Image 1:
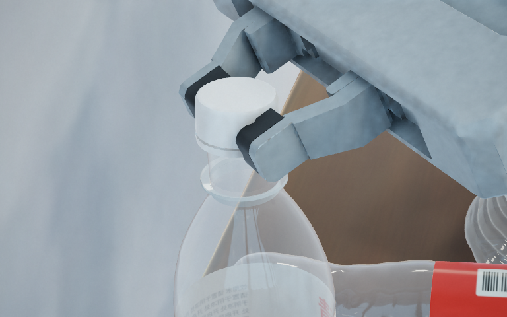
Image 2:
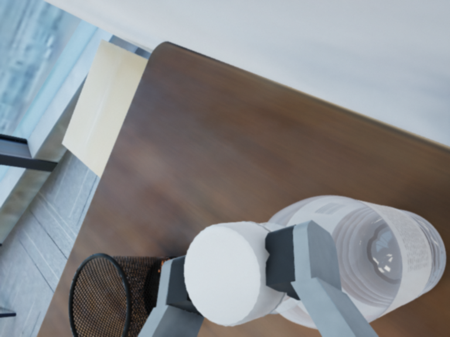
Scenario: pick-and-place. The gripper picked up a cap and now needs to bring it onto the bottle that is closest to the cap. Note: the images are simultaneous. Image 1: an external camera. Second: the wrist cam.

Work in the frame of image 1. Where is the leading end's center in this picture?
(237, 137)
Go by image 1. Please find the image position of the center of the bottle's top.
(244, 173)
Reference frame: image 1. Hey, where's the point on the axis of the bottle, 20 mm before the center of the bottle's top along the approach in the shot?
(240, 127)
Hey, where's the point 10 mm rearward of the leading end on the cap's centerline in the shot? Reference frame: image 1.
(237, 113)
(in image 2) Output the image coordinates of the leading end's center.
(251, 267)
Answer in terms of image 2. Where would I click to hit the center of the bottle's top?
(267, 267)
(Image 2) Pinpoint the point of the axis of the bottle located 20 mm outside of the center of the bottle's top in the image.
(235, 270)
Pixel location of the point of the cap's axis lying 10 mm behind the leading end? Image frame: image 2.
(234, 271)
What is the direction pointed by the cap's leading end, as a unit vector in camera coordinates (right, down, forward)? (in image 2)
[0.59, 0.09, 0.80]
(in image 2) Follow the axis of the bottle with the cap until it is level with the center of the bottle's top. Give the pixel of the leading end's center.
(273, 265)
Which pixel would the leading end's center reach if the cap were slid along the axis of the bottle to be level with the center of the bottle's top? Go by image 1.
(240, 170)
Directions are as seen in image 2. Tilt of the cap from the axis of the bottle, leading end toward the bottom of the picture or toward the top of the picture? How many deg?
3 deg up
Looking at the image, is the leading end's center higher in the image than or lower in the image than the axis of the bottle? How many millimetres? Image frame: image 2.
0.4 mm higher
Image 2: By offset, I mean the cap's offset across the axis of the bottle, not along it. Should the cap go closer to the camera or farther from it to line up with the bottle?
Farther
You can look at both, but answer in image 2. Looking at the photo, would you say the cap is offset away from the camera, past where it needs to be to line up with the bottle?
No
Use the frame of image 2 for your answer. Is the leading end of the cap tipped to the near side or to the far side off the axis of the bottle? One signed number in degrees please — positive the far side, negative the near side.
1
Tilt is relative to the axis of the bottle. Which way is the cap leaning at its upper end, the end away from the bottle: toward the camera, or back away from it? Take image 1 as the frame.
Back away from it
